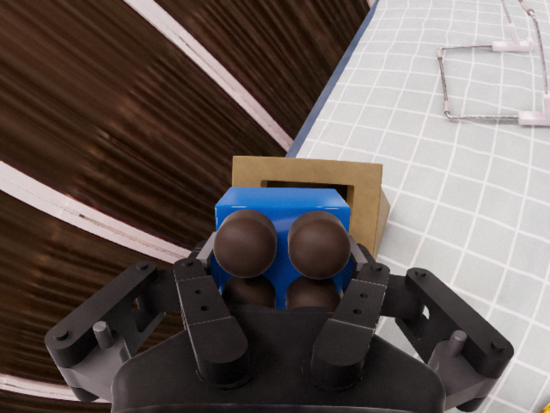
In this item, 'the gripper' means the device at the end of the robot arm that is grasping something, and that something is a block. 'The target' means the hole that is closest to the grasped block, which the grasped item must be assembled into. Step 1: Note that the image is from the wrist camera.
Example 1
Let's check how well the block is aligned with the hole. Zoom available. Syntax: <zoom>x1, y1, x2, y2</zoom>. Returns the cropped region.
<zoom>180, 140, 390, 350</zoom>
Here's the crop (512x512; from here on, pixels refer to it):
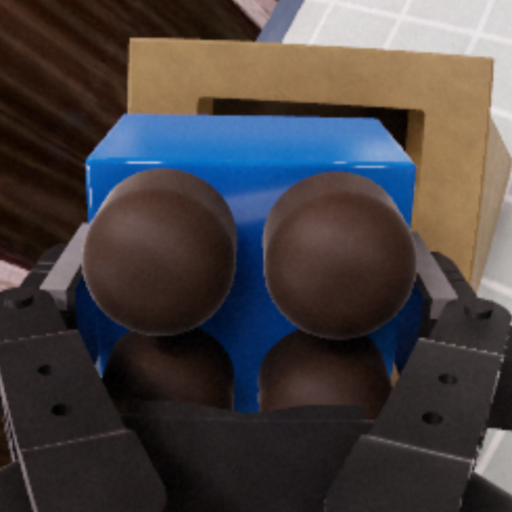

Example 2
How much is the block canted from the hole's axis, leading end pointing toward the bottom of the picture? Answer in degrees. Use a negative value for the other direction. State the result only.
-6

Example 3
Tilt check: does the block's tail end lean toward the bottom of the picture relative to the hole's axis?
Yes

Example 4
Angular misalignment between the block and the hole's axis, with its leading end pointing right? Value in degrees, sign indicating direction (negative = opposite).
-5

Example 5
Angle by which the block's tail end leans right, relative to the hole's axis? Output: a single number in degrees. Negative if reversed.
5

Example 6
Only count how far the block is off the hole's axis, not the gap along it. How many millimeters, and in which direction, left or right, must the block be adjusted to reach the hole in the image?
14 mm, right

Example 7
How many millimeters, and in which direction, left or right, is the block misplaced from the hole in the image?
14 mm, left

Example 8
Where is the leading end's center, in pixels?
(248, 237)

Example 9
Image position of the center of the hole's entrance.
(304, 215)

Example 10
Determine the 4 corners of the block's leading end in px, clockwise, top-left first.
(121, 113), (380, 118), (360, 344), (131, 339)

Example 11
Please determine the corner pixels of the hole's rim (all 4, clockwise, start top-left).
(197, 96), (425, 110), (403, 325), (191, 310)

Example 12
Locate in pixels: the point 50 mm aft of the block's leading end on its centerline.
(247, 343)

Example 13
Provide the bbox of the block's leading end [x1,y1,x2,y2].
[121, 113, 380, 344]

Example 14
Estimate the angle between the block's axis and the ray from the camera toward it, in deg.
23 deg

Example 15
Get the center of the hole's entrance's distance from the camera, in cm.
18.9 cm

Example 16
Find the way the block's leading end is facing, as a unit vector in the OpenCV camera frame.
[0.03, -0.28, 0.96]

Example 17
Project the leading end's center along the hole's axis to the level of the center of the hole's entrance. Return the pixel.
(256, 214)
